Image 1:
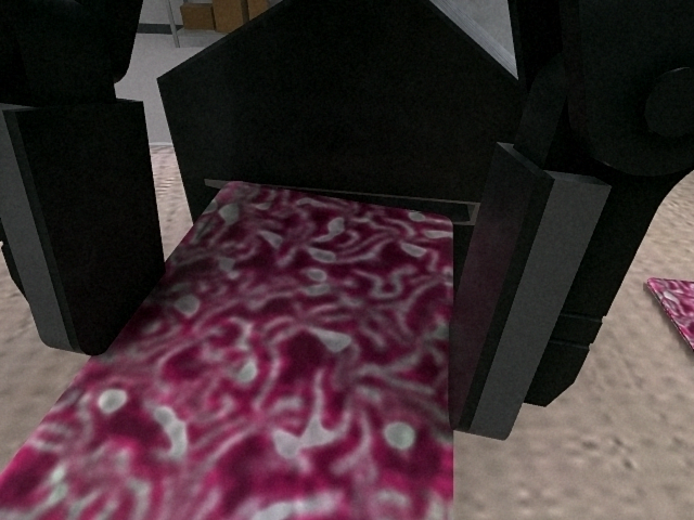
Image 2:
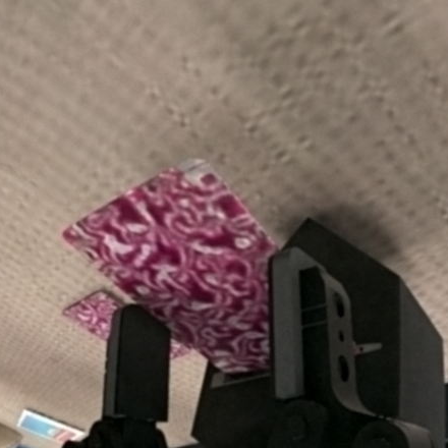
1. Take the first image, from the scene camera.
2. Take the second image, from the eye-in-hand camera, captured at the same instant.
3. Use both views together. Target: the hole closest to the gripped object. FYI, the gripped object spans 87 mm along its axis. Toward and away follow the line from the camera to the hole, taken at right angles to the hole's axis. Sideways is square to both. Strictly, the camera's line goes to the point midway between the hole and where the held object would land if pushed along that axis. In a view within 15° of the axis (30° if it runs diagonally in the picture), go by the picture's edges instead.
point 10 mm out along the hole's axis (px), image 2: (271,350)
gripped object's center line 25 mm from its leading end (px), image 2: (251,328)

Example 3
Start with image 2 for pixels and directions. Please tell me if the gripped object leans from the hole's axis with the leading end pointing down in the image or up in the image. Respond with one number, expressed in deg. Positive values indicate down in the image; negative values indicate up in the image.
5

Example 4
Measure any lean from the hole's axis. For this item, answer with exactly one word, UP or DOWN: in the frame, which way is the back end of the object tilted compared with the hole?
UP
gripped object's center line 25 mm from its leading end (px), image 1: (312,265)

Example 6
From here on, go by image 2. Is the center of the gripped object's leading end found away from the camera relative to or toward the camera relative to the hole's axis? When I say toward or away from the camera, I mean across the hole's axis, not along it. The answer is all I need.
toward

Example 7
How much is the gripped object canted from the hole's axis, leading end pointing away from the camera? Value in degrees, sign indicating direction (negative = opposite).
1
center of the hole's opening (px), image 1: (348,203)
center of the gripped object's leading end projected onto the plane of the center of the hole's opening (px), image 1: (338,194)
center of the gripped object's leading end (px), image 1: (337,198)

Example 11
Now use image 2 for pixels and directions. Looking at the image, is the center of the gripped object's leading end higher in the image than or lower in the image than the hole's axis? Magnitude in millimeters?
0.3 mm lower
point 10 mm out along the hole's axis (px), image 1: (343,226)
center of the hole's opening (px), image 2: (286,362)
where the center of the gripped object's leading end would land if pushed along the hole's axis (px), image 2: (292,366)
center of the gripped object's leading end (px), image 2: (289,364)

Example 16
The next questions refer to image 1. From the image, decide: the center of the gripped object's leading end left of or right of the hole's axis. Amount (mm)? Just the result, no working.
3.1 mm left

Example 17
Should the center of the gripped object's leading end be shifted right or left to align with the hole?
right
